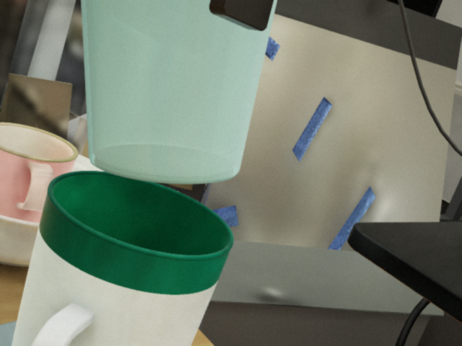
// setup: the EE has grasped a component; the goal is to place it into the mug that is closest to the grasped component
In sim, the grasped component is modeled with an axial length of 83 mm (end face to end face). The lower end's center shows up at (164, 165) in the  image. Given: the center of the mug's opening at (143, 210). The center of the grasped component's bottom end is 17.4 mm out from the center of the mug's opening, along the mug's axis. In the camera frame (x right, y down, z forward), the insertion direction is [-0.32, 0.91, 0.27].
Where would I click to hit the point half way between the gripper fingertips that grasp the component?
(154, 34)
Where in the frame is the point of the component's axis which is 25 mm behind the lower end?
(169, 103)
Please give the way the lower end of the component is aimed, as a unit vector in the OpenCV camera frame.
[-0.10, 0.97, 0.23]
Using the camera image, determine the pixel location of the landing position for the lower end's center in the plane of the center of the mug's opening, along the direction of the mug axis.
(151, 205)
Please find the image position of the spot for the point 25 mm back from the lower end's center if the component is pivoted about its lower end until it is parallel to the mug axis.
(184, 106)
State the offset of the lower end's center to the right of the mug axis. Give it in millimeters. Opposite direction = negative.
2.5
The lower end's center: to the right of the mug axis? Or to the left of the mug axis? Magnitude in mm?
right, 2.5 mm
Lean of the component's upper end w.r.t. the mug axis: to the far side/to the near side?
far side
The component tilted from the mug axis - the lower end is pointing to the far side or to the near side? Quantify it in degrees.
near side, 3°
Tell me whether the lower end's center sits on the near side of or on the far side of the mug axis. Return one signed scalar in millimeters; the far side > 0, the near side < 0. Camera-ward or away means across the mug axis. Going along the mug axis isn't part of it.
7.6
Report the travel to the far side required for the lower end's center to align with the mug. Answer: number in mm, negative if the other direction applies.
-7.6
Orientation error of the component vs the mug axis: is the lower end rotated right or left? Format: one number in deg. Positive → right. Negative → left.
13
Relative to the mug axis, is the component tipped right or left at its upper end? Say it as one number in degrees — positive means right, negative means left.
-13
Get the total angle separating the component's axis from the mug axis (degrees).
13°
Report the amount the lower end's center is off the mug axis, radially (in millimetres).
8.1 mm
